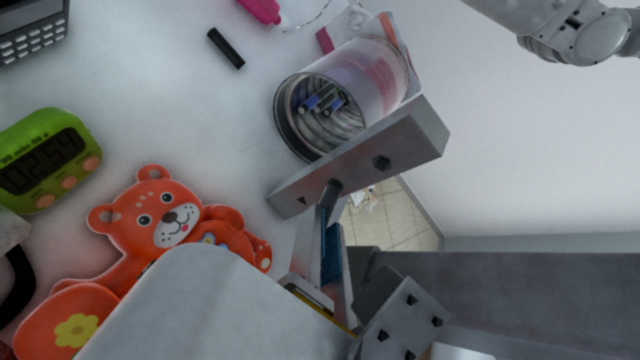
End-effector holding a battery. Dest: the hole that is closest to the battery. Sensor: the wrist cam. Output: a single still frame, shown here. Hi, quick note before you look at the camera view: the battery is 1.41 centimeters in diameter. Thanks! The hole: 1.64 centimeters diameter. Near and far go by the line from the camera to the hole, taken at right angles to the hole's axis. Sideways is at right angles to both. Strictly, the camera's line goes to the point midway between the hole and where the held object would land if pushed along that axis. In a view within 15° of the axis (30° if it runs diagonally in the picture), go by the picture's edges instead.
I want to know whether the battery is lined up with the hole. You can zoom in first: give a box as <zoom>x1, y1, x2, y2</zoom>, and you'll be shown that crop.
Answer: <zoom>300, 140, 400, 240</zoom>
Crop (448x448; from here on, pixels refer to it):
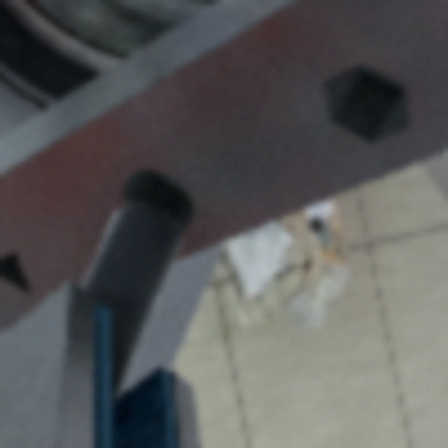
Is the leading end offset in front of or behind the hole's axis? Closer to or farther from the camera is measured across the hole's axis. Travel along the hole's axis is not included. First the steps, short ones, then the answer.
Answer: Leading end at (150, 222), hole at (157, 202)
Gap along the axis ≈ 10.4 mm
Pushed straight in, it lands at (174, 190)
Its miss has a component of 19.3 px toward the viewer
Scale that way ≈ 3.22 px/mm
Offset = 19.3 / 3.22 = 6.0 mm
Answer: in front
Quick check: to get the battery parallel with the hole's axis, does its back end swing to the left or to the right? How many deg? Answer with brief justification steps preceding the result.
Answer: Leading end at (150, 222)
20 mm back along its center line: (116, 300)
If it were straight, that would be at (101, 290)
The difference has a component of 17.7 px to the right
At about 5.41 px/mm, that's 17.7 / 5.41 = 3.3 mm
Its back end leans asin(3.3 / 20) = 9° that way, so its leading end points to the left
Answer: left, 9 degrees
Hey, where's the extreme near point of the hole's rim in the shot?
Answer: (173, 180)
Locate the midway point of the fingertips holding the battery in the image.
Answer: (94, 368)
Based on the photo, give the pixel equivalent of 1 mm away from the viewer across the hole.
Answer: 3.2
